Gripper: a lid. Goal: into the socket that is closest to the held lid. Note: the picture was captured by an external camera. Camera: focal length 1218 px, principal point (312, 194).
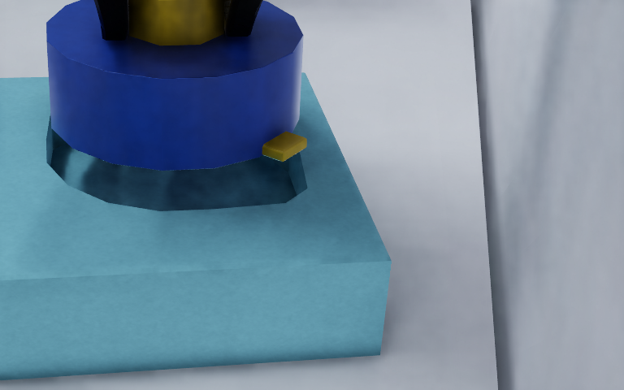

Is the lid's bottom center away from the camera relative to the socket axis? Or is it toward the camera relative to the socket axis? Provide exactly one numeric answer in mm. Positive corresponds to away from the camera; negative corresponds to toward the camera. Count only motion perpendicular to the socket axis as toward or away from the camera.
5.1

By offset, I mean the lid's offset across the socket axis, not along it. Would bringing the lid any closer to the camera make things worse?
No

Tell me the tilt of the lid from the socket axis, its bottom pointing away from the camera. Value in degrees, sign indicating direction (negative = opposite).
-1

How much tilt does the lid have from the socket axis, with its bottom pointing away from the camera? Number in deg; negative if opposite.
-1

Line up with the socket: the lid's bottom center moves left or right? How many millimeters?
Left, 0.3 mm

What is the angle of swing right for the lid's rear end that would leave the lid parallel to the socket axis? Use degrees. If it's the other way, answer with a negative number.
1

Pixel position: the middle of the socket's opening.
(173, 146)

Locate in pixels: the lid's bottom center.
(175, 114)

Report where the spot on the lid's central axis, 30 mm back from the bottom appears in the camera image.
(175, 15)

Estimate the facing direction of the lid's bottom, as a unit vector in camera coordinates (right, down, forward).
[-0.05, 0.88, 0.48]

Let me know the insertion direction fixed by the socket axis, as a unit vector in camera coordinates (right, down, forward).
[-0.07, 0.87, 0.49]

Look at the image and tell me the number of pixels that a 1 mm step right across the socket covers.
3.5

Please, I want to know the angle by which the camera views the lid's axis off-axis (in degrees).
65°

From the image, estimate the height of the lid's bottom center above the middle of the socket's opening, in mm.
8.0 mm

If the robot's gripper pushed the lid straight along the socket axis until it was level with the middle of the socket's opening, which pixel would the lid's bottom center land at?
(175, 138)
